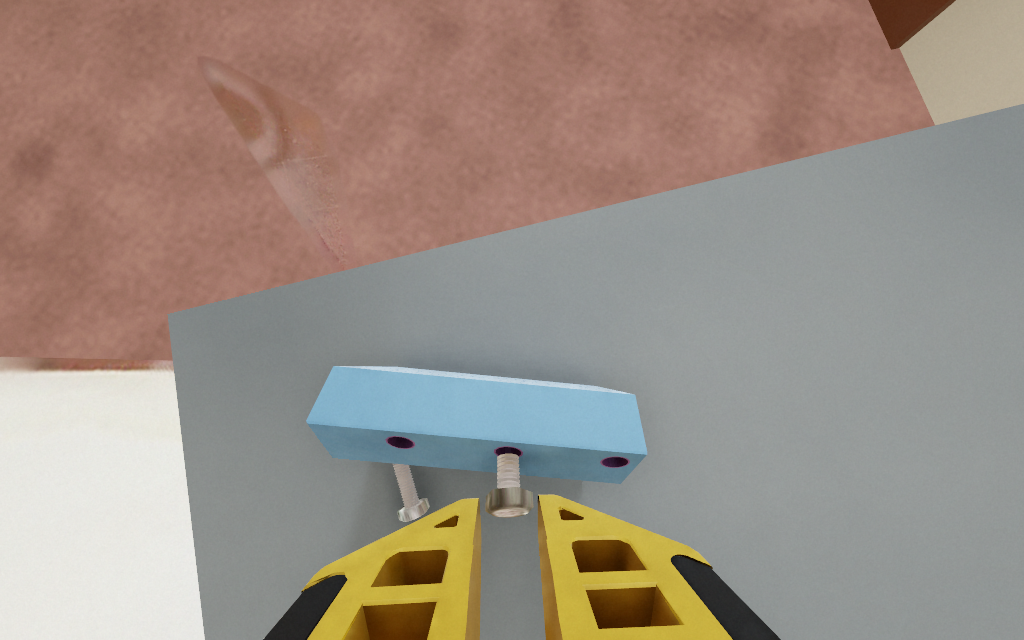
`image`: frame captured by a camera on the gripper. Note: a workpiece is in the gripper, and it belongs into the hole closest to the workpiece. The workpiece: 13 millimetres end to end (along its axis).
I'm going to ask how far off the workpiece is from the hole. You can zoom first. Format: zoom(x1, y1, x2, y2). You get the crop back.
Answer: zoom(450, 430, 550, 530)
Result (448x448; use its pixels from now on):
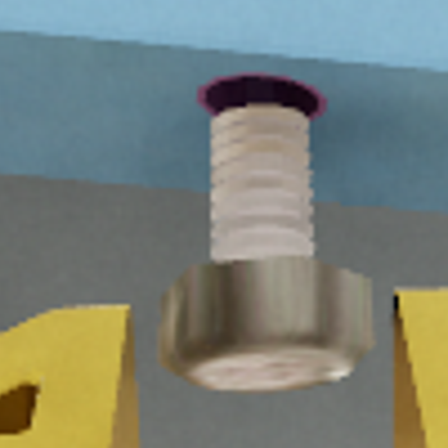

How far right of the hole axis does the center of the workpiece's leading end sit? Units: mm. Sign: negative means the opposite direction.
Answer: 0.0

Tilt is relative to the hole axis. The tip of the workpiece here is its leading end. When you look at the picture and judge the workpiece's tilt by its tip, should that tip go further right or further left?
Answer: The tip should go further right.

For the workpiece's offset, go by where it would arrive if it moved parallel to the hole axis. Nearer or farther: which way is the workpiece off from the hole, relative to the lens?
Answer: Farther

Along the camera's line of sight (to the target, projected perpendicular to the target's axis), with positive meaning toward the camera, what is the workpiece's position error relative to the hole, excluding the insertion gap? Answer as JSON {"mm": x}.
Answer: {"mm": -2.5}

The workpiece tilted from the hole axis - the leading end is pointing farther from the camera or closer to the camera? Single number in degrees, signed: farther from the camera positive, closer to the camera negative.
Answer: 0
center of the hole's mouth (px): (261,101)
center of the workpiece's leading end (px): (259,125)
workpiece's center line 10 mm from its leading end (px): (264,308)
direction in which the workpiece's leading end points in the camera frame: [-0.03, -0.73, 0.68]

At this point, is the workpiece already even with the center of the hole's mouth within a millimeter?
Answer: yes
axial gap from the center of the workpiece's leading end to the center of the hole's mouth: 0.4 mm
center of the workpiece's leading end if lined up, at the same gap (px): (261,108)
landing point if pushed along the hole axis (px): (259,117)
